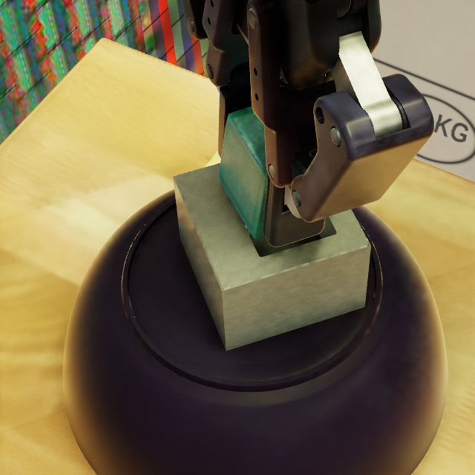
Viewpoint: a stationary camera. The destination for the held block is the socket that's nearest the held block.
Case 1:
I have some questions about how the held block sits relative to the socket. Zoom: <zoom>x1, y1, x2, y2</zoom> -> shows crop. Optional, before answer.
<zoom>130, 120, 370, 360</zoom>
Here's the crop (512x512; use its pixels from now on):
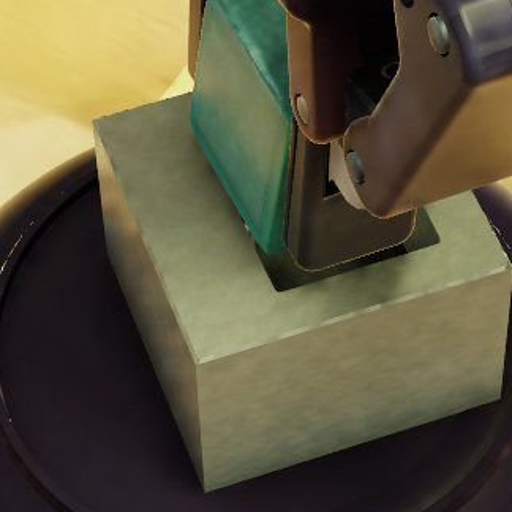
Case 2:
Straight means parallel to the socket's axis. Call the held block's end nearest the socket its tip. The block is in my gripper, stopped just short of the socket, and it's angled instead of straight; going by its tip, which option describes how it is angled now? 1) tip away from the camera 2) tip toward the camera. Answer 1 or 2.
2
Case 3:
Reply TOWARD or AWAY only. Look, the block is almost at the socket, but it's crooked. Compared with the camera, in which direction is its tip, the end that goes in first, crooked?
TOWARD
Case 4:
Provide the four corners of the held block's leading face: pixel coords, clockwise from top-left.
(185, 126), (311, 90), (394, 218), (265, 258)
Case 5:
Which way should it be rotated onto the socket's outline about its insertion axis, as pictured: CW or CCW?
CW
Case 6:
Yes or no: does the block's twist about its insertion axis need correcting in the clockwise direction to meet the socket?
Yes
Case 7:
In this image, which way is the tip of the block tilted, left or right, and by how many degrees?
Left, 6 degrees
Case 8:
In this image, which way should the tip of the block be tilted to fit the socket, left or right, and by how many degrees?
Right, 6 degrees
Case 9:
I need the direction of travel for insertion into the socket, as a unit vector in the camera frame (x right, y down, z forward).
[0.03, 0.62, 0.79]
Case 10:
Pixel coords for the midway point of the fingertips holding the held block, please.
(298, 158)
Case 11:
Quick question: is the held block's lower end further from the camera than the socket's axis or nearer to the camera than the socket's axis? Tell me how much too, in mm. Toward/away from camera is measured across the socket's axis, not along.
0.0 mm
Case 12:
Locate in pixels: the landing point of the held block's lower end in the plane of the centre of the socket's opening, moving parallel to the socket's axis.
(288, 186)
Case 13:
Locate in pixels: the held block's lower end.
(288, 171)
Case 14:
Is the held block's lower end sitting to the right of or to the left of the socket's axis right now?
Left
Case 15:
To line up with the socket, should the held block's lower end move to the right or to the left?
Right
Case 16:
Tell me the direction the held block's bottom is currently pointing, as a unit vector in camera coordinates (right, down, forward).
[-0.08, 0.65, 0.76]
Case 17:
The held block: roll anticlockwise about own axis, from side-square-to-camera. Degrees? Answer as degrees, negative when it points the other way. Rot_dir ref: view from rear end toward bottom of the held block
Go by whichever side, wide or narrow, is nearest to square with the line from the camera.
32
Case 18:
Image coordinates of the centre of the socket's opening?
(319, 186)
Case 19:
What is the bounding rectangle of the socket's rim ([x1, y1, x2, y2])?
[201, 85, 442, 293]
